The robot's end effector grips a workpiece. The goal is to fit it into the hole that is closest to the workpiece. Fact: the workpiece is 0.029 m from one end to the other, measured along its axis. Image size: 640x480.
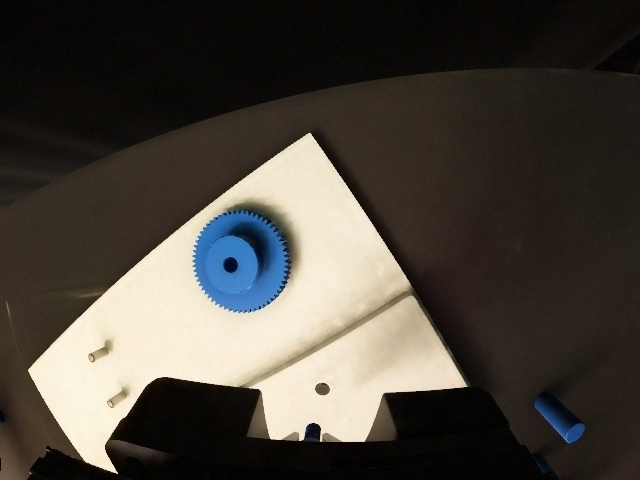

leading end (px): (313, 428)
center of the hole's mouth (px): (322, 389)
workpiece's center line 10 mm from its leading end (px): (312, 437)
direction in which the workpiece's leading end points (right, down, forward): [0.04, 0.08, 1.00]
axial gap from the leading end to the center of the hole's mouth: 2.9 cm
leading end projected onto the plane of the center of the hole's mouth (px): (319, 402)
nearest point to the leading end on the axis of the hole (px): (316, 414)
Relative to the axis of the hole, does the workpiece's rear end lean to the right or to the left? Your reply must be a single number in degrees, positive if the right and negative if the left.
2.9
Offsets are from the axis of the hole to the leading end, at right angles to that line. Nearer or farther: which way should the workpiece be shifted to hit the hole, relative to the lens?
Nearer
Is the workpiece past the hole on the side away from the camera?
Yes
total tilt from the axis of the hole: 8.1 deg
